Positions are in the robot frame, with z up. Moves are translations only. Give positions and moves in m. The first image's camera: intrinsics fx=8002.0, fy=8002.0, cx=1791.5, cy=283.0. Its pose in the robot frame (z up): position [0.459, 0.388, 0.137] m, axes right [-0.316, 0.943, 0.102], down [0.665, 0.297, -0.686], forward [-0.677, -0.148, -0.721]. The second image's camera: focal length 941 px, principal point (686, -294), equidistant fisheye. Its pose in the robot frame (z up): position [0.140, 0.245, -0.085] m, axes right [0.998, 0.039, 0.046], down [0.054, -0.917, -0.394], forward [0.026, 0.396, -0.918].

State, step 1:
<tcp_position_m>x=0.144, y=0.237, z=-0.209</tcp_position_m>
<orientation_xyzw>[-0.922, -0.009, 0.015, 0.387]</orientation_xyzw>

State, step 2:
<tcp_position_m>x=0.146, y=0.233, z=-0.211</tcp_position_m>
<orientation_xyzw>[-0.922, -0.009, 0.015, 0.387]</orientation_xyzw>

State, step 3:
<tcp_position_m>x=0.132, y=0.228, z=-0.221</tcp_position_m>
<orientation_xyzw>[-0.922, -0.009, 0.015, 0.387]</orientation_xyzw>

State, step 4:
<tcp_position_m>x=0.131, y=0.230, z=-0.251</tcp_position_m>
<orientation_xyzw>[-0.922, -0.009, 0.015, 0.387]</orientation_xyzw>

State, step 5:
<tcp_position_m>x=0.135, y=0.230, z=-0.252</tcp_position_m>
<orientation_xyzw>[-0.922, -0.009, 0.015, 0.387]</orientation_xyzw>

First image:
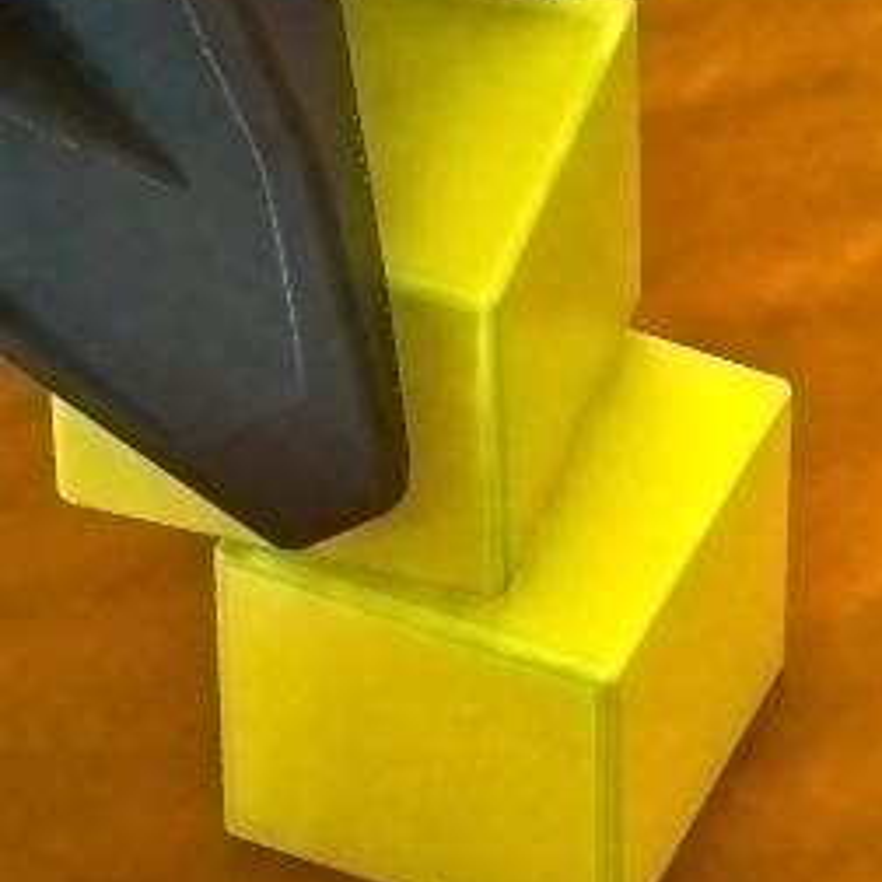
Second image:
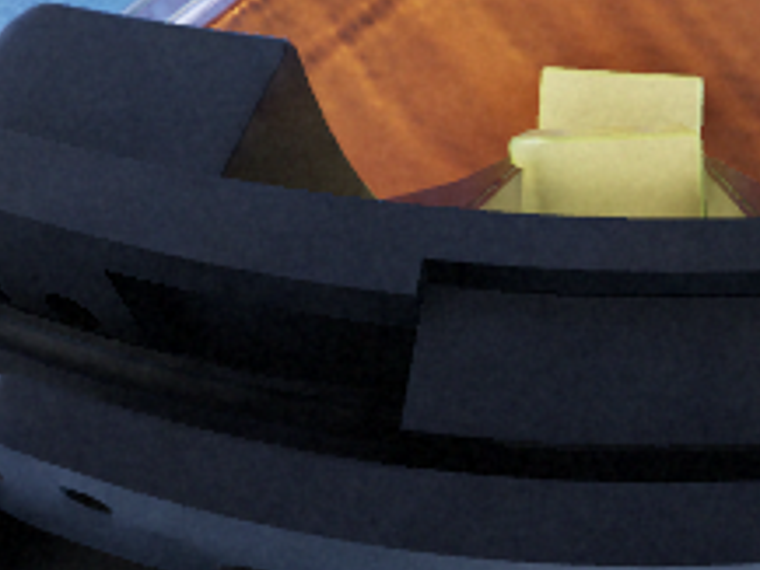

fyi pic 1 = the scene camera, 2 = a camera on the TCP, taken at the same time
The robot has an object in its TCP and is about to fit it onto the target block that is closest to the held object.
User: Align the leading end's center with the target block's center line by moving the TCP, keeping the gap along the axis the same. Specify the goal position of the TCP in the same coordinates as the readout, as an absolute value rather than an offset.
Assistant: x=0.135, y=0.241, z=-0.252
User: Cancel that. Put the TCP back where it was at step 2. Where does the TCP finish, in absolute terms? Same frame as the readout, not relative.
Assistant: x=0.146, y=0.233, z=-0.211
